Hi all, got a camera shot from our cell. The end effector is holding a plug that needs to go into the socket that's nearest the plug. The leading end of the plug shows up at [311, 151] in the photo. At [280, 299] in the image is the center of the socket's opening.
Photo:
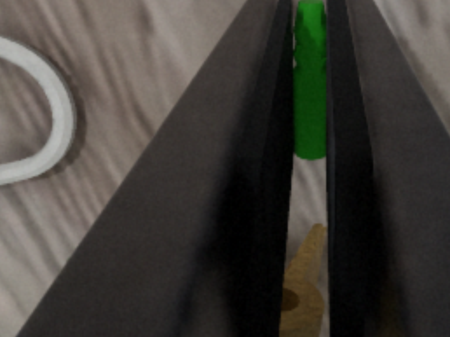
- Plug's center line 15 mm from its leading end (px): [311, 75]
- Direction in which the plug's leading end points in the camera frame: [-0.02, 0.91, 0.41]
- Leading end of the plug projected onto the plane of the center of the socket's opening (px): [288, 300]
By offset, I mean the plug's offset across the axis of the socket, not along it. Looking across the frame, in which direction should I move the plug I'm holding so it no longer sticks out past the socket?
To the left.
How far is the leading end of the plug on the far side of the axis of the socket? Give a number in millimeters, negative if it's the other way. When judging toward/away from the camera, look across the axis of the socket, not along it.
0.1
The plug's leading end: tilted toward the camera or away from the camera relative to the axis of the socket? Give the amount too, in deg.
10 degrees away
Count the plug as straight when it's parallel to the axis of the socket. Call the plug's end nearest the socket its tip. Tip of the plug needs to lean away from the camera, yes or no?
No
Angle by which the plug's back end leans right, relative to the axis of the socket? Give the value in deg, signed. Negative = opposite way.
-8
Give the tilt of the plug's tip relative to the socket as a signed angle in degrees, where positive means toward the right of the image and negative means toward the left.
+8°
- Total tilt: 13 degrees
